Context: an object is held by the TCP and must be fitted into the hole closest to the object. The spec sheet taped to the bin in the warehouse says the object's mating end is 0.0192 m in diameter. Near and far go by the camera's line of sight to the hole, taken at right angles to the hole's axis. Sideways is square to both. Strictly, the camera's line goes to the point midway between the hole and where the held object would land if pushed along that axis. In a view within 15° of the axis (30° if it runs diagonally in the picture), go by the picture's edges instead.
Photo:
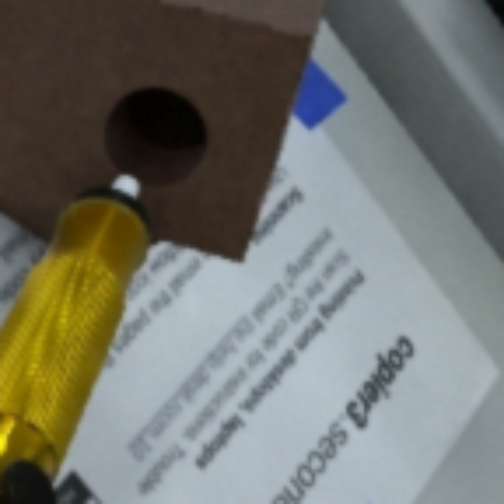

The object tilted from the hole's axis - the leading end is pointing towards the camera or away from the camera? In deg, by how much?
Towards, 6 deg
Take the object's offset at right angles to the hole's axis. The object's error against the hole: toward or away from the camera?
Away
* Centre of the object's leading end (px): (126,186)
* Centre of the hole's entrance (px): (154,137)
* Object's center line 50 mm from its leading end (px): (68,309)
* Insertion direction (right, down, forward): [0.33, -0.49, 0.80]
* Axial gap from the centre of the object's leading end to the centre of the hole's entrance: 9.8 mm
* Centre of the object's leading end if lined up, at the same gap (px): (145,153)
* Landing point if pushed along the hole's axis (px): (136,169)
